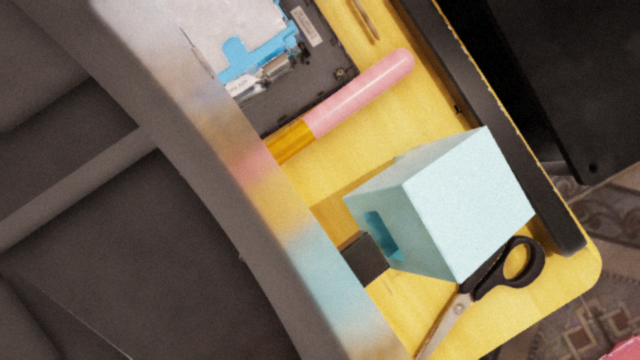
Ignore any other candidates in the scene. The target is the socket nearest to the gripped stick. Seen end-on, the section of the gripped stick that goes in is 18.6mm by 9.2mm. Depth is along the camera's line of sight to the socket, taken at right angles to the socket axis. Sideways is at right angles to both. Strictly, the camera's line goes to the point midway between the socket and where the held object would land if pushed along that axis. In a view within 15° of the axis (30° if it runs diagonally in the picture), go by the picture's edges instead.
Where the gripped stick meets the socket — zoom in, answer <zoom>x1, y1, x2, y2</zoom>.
<zoom>330, 190, 460, 320</zoom>
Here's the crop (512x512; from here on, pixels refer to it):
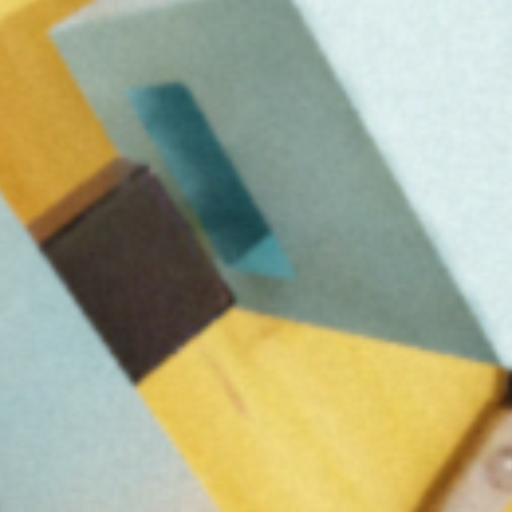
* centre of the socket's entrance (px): (207, 180)
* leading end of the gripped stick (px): (179, 225)
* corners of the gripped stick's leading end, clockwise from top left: (121, 152), (149, 162), (242, 302), (208, 284)
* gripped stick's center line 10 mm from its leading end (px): (107, 281)
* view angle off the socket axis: 65.7 degrees
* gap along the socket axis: 3.8 mm
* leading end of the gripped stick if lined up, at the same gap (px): (181, 200)
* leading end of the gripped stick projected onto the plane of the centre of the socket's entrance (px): (205, 206)
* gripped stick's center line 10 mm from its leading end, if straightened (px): (110, 278)
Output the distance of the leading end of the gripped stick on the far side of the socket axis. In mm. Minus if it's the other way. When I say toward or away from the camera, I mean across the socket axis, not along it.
4.6
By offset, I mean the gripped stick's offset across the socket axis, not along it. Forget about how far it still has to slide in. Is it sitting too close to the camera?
No
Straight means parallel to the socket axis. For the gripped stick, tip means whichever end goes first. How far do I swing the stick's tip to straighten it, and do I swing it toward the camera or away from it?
10.5°, away from the camera
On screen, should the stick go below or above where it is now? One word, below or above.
above
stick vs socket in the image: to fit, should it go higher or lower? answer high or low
high
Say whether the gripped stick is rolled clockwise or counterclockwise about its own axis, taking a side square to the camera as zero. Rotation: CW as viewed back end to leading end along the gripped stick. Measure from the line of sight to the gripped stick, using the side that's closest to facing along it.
clockwise
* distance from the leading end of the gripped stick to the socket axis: 5.0 mm
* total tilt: 10.5 degrees
